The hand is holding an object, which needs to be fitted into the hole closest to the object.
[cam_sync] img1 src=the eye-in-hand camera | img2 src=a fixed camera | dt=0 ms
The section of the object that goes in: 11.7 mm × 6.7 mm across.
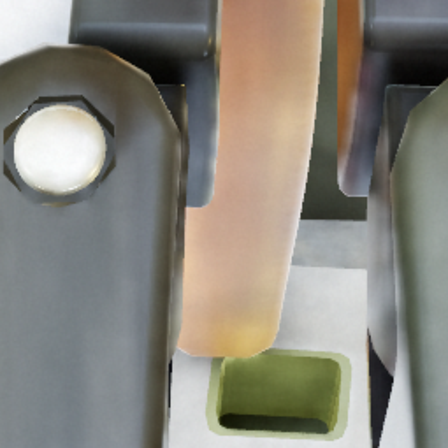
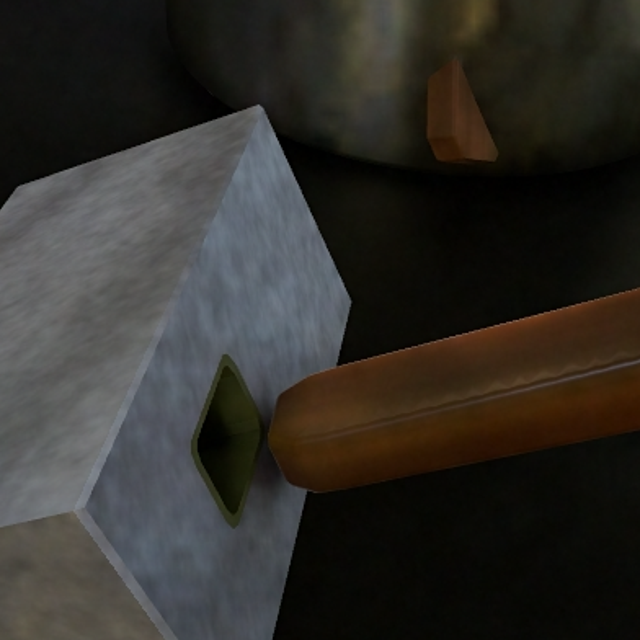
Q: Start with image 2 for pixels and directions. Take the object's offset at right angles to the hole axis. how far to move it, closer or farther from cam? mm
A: closer, 8 mm

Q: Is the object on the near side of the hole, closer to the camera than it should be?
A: No

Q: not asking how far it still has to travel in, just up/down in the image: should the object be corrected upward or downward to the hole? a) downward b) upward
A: b

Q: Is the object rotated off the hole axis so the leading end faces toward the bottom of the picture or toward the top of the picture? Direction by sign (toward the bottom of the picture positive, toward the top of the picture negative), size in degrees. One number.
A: -1

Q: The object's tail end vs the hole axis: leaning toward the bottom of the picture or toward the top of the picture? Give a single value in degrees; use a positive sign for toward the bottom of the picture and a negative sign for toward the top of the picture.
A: +1
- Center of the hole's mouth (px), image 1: (279, 393)
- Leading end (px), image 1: (223, 332)
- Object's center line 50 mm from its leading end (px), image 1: (242, 117)
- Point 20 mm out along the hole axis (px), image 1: (290, 322)
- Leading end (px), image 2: (280, 439)
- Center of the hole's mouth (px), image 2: (230, 438)
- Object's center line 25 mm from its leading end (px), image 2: (540, 382)
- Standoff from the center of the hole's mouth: 1 mm
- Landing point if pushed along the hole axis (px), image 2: (270, 442)
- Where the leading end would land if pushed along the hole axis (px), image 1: (222, 335)

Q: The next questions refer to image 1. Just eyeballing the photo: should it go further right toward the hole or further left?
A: It should go further right.

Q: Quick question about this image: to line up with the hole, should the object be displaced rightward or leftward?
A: It should be displaced rightward.
